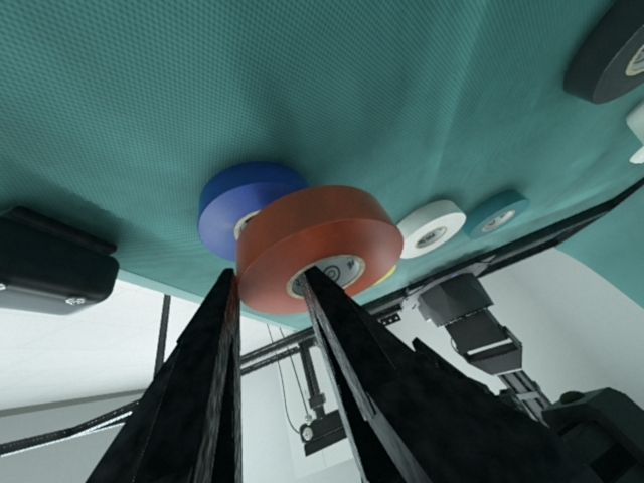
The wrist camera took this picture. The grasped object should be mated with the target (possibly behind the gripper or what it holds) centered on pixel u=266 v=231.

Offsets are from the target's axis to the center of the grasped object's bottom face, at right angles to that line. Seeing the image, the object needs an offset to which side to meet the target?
The left
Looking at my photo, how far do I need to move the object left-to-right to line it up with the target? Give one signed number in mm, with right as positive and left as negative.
-23.6 mm
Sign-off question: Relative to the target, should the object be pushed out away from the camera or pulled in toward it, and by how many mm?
Out away from the camera, 12.2 mm
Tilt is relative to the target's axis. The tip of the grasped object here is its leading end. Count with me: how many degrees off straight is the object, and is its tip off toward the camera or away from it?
3 degrees, away from the camera.
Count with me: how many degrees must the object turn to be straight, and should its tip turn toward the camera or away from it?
3 degrees, toward the camera.
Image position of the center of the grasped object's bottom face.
[315, 247]
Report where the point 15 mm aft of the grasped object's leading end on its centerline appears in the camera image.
[324, 272]
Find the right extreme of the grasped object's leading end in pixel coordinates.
[382, 228]
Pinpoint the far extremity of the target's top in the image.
[279, 260]
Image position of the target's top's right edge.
[322, 216]
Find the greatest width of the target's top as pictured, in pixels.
125 px
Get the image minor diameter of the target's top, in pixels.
81 px
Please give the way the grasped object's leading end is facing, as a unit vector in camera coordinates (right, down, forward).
[-0.29, -0.76, 0.58]
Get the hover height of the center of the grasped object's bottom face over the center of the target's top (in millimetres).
28.7 mm
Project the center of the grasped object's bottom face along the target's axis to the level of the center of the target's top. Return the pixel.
[301, 208]
